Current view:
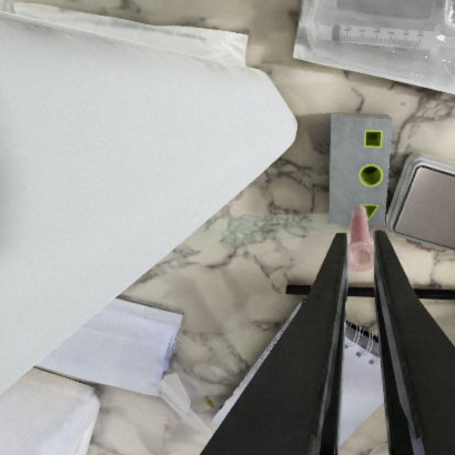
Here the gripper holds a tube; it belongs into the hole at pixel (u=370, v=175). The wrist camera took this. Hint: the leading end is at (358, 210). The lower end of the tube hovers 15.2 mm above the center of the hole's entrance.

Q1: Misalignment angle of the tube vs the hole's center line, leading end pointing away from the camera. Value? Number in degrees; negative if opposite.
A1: -4.0
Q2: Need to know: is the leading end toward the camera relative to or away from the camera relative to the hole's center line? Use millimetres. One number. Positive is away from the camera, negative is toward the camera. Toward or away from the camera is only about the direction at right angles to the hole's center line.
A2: 14
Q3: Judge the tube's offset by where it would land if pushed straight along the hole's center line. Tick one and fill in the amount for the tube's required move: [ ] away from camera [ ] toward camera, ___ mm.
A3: Toward camera, 14 mm
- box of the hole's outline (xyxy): [360, 166, 380, 185]
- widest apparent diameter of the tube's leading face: 14 px
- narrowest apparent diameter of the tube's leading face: 12 px
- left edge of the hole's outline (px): (360, 176)
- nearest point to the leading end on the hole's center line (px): (373, 186)
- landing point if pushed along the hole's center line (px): (358, 197)
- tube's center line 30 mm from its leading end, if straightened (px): (360, 248)
